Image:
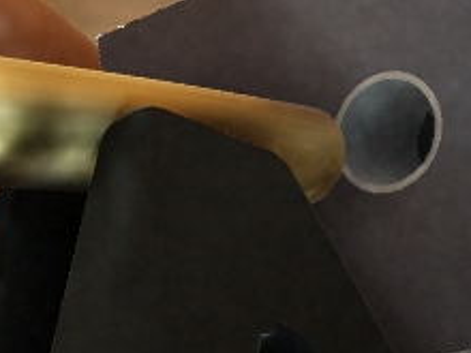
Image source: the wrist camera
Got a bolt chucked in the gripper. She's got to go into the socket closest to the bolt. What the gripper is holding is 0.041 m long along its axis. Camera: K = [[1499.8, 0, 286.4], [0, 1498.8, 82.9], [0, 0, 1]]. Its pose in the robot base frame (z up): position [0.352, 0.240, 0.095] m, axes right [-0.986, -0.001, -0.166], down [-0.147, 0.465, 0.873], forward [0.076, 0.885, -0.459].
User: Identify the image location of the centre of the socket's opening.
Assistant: (385, 132)

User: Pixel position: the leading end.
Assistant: (308, 157)

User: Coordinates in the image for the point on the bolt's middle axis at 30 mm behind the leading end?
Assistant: (17, 126)

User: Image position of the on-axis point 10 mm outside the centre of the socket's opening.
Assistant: (305, 124)

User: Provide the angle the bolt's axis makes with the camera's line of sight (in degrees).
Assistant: 37°

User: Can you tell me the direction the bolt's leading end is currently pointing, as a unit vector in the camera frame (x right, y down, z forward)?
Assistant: [0.60, 0.10, 0.79]

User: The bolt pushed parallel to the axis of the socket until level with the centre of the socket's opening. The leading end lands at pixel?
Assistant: (381, 163)

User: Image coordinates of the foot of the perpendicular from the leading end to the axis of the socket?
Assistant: (312, 124)

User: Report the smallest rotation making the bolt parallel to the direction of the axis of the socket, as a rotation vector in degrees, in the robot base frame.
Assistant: [-1, 1, 4]

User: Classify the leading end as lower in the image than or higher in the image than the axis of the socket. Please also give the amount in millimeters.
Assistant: lower, 3 mm

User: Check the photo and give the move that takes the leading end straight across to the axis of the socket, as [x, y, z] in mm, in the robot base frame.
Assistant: [0.0, -1.2, -2.3]

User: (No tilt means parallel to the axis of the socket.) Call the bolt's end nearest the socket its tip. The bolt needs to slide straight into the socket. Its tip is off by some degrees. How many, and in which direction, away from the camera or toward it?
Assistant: 4 degrees, away from the camera.

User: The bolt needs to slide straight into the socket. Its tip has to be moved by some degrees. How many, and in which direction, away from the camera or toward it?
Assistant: 4 degrees, toward the camera.
